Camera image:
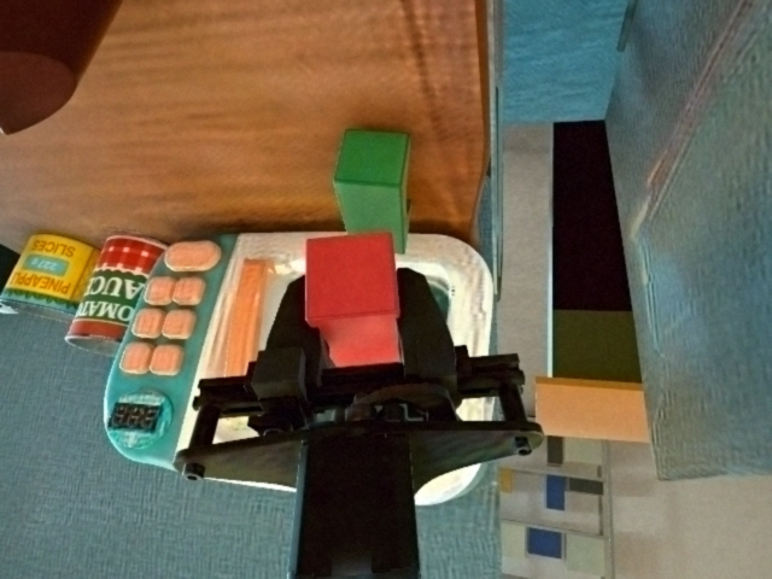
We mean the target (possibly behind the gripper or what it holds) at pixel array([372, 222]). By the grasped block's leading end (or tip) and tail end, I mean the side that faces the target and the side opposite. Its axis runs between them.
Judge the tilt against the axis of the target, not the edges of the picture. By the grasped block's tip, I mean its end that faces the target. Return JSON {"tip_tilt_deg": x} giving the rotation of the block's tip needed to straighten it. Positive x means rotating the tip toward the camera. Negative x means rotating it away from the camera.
{"tip_tilt_deg": 2}
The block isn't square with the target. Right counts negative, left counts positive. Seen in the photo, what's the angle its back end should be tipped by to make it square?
12°
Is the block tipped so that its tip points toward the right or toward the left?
Its tip points toward the left.
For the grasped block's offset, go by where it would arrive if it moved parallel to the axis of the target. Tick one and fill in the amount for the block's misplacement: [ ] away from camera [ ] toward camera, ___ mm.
Toward camera, 25.4 mm
